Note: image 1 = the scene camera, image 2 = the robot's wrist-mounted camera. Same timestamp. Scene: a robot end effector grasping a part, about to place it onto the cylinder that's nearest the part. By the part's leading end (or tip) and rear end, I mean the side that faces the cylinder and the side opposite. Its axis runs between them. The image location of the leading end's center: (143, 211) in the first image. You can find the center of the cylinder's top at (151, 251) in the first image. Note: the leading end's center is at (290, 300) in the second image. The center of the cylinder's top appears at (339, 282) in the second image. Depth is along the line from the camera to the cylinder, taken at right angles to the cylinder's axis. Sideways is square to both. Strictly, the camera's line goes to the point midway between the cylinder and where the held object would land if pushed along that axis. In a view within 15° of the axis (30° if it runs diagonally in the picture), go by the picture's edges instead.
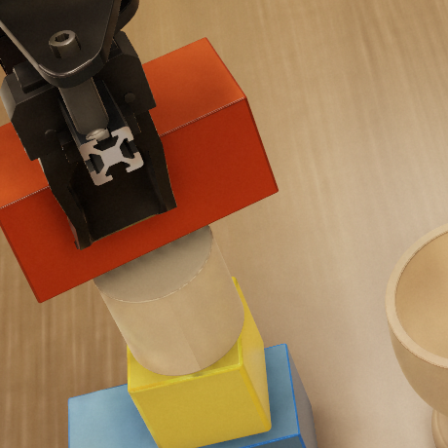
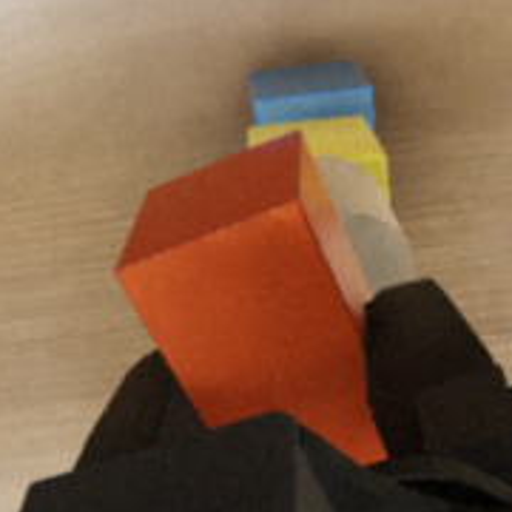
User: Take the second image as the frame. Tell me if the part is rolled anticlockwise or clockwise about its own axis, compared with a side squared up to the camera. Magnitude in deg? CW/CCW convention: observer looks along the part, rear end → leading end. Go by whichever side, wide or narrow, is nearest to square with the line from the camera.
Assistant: 23.3° anticlockwise
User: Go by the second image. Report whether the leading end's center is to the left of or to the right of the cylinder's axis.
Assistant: Left
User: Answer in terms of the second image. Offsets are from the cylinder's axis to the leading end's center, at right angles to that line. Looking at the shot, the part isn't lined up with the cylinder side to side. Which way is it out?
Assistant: Left
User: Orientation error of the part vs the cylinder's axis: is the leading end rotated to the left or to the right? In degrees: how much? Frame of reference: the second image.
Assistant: 5.5° right
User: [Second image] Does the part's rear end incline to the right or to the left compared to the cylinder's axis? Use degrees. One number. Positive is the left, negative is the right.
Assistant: 5.5
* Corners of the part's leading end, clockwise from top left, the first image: (10, 230), (238, 127), (280, 192), (39, 304)
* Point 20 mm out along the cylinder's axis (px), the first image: (124, 195)
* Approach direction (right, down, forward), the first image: [0.20, 0.70, 0.69]
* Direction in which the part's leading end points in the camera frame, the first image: [0.21, 0.76, 0.62]
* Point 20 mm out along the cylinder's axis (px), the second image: (356, 340)
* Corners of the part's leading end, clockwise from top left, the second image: (144, 191), (301, 127), (415, 395), (281, 438)
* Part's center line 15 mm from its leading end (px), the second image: (289, 346)
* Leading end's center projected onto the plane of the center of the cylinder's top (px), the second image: (288, 291)
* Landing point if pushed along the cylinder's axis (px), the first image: (147, 221)
